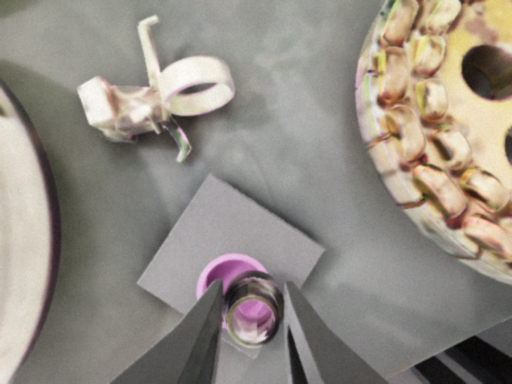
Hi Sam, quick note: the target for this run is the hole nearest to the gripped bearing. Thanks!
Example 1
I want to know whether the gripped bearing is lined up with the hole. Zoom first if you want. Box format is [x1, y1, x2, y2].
[140, 210, 310, 380]
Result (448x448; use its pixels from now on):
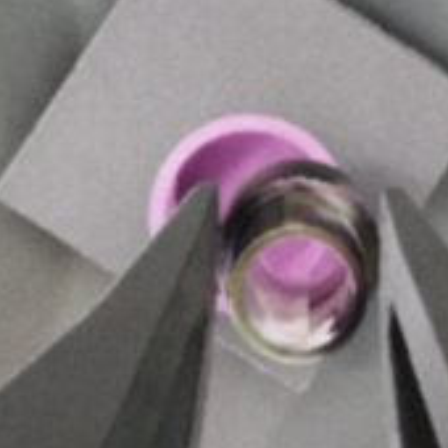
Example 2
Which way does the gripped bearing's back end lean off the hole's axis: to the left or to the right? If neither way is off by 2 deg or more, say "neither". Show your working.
Leading end at [299, 235]
10 mm back along its center line: [298, 263]
If it were straight, that would be at [300, 262]
The difference has a component of 1.7 px to the left
At about 7.0 px/mm, that's 1.7 / 7.0 = 0.2 mm
Its back end leans asin(0.2 / 10) = 1° that way, so its leading end points to the right
So: neither
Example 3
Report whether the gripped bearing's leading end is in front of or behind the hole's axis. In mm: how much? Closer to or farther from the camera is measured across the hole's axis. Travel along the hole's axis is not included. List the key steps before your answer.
Leading end at [299, 235], hole at [249, 214]
Gap along the axis ≈ 14.8 mm
Pushed straight in, it lands at [297, 204]
Its miss has a component of 12.5 px toward the viewer
Scale that way ≈ 5.68 px/mm
Offset = 12.5 / 5.68 = 2.2 mm
So: 2.2 mm in front
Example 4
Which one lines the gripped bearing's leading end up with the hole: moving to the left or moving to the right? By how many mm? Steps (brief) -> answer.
Leading end at [299, 235], hole at [249, 214]
Gap along the axis ≈ 14.8 mm
Pushed straight in, it lands at [297, 204]
Its miss has a component of 47.9 px to the right
Scale that way ≈ 5.65 px/mm
Offset = 47.9 / 5.65 = 8.5 mm
So: 8.5 mm left
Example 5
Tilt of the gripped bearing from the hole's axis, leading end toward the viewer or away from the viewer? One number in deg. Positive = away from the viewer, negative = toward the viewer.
-1
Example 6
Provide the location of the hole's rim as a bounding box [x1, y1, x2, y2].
[165, 130, 332, 298]
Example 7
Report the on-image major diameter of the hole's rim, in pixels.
170
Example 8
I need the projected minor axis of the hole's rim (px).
167
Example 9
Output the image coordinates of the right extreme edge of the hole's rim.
[333, 218]
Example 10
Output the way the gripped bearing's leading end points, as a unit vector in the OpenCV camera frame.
[0.00, -0.01, 1.00]
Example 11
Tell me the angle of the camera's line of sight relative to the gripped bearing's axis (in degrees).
22
